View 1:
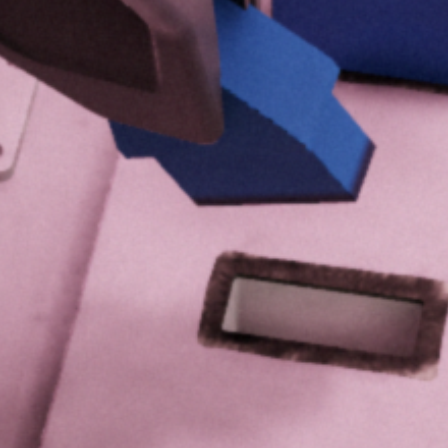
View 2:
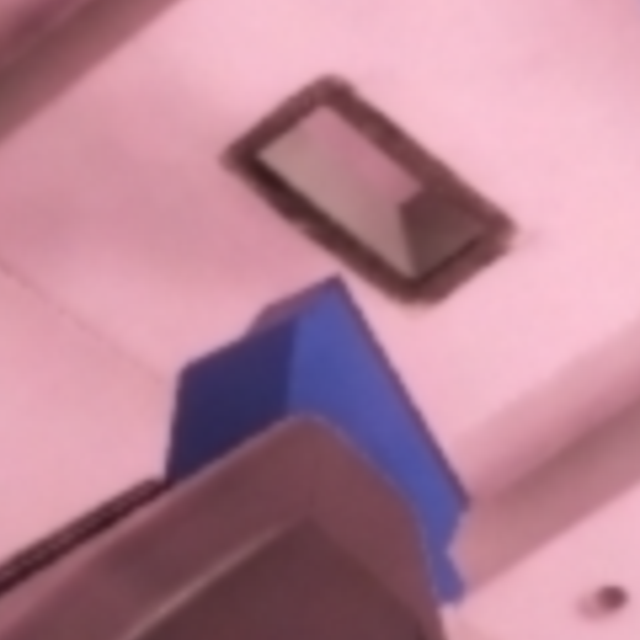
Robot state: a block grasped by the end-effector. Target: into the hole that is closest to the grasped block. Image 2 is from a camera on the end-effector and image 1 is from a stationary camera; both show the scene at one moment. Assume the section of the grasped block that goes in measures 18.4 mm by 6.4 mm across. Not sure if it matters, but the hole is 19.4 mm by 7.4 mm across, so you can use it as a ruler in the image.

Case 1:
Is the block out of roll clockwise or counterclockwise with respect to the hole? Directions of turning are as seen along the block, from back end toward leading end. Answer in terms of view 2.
Clockwise
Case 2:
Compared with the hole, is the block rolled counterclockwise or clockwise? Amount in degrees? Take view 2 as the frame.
Clockwise, 8.9°
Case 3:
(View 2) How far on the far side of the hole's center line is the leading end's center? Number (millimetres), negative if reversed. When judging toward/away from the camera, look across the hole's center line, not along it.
-1.8
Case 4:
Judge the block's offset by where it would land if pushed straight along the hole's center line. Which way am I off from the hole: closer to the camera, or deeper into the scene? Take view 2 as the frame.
Closer to the camera.
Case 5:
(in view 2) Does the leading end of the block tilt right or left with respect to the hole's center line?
Right
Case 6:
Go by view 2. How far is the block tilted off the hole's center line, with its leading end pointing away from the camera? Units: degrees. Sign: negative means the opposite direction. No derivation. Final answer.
21.8
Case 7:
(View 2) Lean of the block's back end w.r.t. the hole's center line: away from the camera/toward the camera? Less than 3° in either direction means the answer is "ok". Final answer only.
Toward
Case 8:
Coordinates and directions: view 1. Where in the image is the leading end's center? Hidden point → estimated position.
(285, 176)
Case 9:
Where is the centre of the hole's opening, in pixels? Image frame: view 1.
(322, 314)
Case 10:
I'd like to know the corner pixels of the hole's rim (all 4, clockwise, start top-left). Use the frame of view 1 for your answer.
(233, 271), (425, 299), (412, 358), (219, 330)
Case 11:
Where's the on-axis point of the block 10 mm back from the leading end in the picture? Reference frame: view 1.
(234, 116)
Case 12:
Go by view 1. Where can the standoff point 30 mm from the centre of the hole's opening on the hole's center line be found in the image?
(320, 123)
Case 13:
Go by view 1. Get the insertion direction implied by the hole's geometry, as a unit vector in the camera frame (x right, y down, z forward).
[0.02, 0.57, 0.82]
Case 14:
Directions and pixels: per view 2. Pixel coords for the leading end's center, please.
(366, 404)
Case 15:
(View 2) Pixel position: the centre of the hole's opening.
(371, 198)
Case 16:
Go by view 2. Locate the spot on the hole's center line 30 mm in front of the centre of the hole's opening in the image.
(424, 488)
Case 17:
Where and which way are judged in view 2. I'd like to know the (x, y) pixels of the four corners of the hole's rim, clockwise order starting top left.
(251, 158), (324, 102), (486, 238), (415, 289)
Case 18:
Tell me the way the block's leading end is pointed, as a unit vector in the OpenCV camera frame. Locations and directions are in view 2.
[0.27, -0.28, 0.92]
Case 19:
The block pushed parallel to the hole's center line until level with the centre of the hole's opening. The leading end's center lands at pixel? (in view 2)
(330, 187)
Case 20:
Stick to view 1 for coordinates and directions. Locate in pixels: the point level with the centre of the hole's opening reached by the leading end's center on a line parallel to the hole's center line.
(289, 322)
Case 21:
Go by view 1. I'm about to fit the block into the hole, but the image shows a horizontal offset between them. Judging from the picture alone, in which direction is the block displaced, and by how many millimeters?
Left, 3.3 mm.
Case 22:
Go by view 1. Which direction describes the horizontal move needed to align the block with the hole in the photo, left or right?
Right
